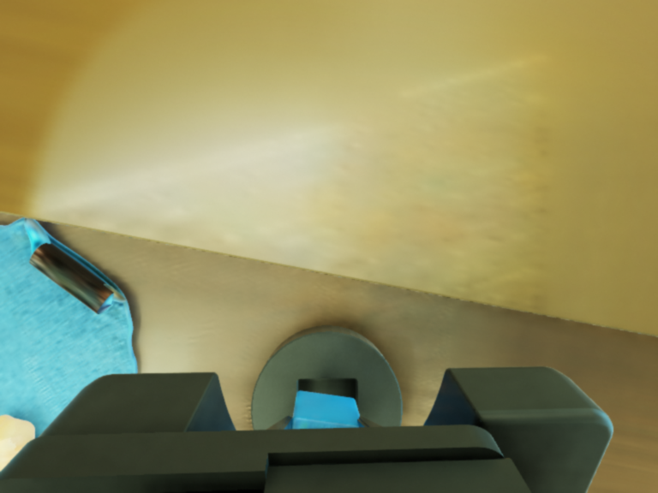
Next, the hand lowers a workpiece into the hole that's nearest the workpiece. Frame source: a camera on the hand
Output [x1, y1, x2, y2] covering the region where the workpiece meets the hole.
[240, 333, 400, 493]
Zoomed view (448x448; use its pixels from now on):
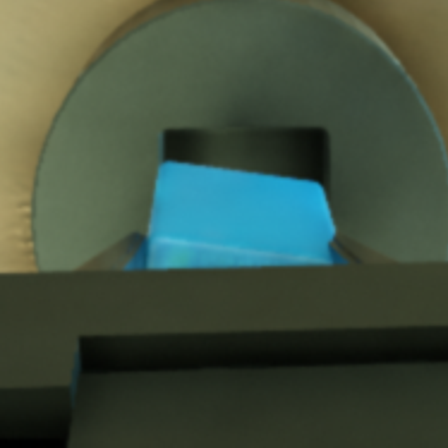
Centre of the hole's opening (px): (244, 212)
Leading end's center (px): (230, 250)
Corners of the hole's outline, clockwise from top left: (158, 128), (329, 127), (330, 297), (157, 299)
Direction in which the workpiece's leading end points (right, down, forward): [-0.04, 0.07, 1.00]
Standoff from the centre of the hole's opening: 18 mm
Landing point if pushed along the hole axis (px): (230, 205)
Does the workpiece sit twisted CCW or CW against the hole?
It sits twisted 9° CW.
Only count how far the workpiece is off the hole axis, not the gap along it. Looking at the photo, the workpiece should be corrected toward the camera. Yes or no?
No
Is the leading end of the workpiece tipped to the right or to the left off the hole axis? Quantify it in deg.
Left, 1 deg
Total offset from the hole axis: 3 mm
